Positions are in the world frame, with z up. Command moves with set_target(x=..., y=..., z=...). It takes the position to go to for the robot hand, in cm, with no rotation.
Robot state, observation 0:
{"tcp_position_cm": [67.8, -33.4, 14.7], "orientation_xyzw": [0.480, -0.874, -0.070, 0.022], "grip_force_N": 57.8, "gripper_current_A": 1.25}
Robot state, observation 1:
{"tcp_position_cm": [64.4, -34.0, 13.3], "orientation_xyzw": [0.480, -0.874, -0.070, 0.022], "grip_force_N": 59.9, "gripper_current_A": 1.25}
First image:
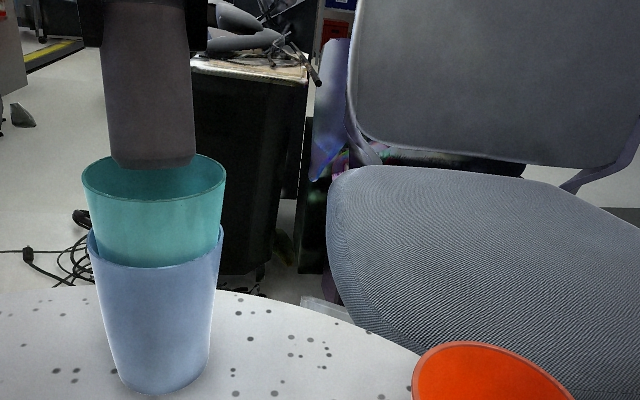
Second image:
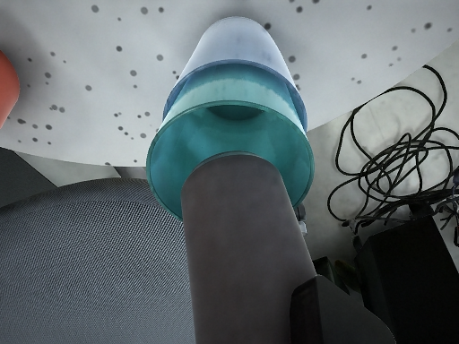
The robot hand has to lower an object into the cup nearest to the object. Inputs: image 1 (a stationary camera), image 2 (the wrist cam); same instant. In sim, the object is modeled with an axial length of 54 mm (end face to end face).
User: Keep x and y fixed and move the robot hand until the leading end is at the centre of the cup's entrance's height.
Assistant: set_target(x=64.4, y=-34.0, z=13.0)
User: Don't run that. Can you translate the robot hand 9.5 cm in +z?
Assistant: set_target(x=64.4, y=-34.0, z=22.8)
